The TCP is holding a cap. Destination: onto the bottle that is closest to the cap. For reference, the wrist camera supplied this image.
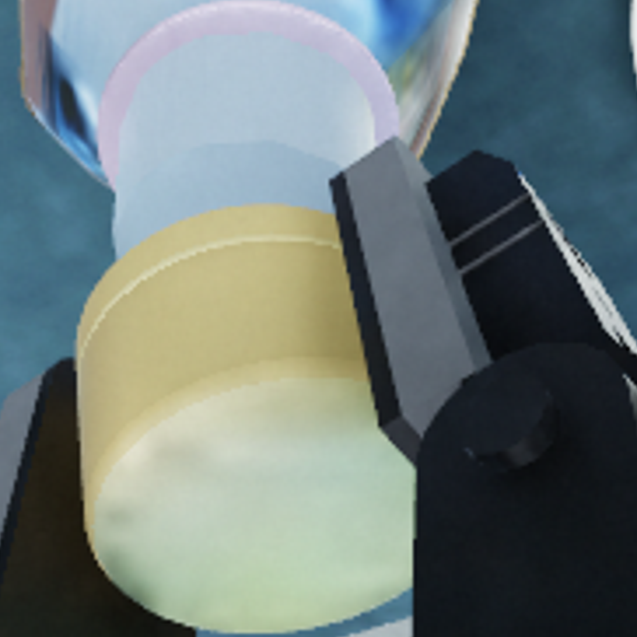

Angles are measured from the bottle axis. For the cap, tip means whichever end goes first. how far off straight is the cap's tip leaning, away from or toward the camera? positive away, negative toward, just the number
+2°
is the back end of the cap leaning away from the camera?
no
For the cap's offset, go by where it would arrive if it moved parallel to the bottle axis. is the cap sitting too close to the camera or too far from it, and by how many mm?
too far from the camera, 2.7 mm
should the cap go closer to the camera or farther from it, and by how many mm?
closer to the camera, 2.7 mm
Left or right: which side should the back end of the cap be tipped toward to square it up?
Left
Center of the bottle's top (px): (248, 252)
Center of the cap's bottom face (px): (249, 342)
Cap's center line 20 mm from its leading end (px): (282, 513)
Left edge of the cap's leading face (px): (76, 356)
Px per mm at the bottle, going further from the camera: 7.8
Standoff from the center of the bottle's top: 9.9 mm
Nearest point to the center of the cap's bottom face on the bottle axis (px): (247, 321)
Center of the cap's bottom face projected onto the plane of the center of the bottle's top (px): (249, 273)
